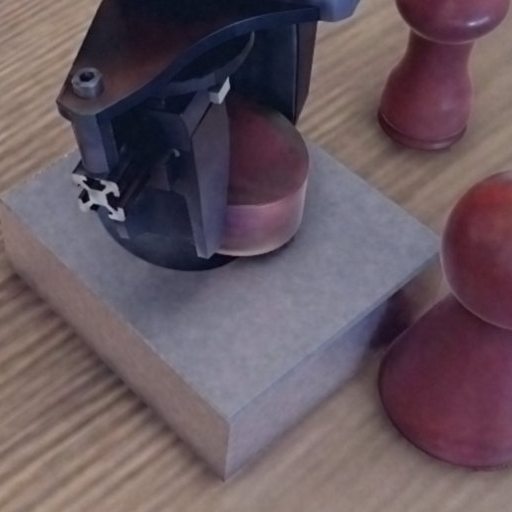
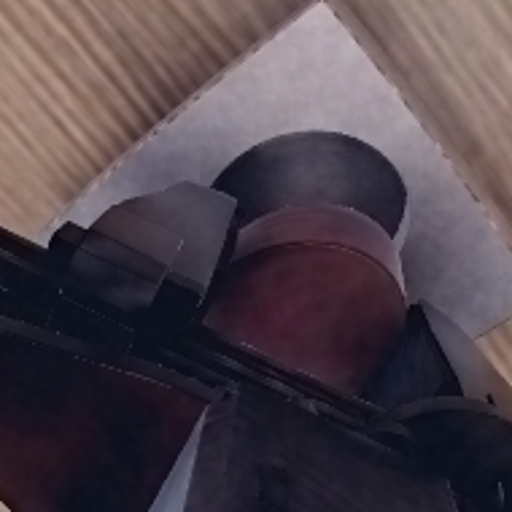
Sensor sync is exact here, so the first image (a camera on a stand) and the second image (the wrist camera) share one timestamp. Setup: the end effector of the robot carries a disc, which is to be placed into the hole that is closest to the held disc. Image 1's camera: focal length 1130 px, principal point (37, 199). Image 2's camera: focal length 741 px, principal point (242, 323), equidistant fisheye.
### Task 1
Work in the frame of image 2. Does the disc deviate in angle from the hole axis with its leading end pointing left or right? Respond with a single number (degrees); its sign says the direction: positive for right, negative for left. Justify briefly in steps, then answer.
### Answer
Leading end at (301, 289)
10 mm back along its center line: (297, 315)
If it were straight, that would be at (296, 314)
The difference has a component of 1.1 px right
At about 5.51 px/mm, that's 1.1 / 5.51 = 0.2 mm
Its back end leans asin(0.2 / 10) = 1° that way, so its leading end points left
Answer: -1
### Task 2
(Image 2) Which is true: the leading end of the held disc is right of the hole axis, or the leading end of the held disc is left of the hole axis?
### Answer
right
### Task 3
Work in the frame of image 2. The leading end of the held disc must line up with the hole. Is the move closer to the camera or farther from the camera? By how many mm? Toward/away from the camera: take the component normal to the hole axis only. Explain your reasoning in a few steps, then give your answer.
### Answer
Image 2: leading end at (301, 289), hole at (299, 230)
Image 1: leading end at (223, 196), hole at (174, 203)
Let g be the gap along the axis, d the offset away from image 2's camera, and s the offset to the right in image 2
s ≈ 2.5 mm
In image 2 it looks 11.1 mm out along the axis: 0.4 g + 0.92 d - 0.02 s = 11.1
In image 1 it looks 2.2 mm out along the axis: 0.63 g - 0.07 d + 0.77 s = 2.2
Solving: g = 1.7 mm, d = 11.4 mm
Answer: closer, 11.4 mm
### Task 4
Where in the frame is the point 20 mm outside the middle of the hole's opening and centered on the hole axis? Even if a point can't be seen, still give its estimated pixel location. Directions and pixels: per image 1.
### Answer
(176, 148)
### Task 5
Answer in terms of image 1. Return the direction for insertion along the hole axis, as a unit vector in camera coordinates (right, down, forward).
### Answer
[0.08, 0.64, 0.77]
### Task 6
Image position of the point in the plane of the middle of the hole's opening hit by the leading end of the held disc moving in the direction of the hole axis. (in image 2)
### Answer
(301, 285)
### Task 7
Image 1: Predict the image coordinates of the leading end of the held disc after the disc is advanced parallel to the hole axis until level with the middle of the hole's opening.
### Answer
(222, 200)
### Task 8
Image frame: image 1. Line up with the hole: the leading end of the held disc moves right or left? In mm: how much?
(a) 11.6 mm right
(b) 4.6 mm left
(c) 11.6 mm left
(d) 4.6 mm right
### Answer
c
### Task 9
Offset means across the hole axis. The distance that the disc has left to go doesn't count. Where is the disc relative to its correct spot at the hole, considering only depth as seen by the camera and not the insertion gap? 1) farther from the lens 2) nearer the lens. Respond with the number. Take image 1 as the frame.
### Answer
1
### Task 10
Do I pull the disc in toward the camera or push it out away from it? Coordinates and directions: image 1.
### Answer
Pull it in toward the camera, 1.8 mm.
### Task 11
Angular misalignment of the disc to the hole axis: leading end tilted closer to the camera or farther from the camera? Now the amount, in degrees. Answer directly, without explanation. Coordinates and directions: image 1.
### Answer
closer, 1 degree
